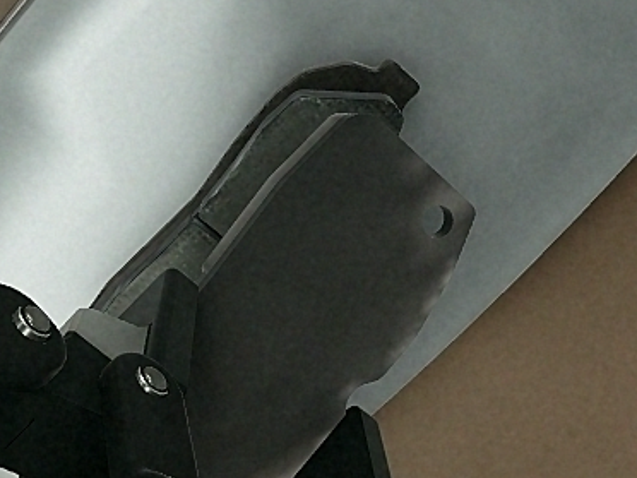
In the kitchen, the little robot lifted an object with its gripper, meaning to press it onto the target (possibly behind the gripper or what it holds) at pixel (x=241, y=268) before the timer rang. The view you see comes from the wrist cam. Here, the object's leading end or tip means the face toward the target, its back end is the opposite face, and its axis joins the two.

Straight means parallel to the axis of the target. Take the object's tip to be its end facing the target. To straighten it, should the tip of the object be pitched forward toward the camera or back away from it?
The tip should be pitched forward toward the camera.

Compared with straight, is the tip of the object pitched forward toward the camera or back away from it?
The tip is pitched back away from the camera.

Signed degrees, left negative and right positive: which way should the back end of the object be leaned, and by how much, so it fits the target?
-11°

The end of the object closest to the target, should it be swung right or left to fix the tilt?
It should be swung right.

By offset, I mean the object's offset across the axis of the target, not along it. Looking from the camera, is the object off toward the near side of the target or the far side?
Near side

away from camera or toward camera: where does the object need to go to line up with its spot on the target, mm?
away from camera, 5 mm
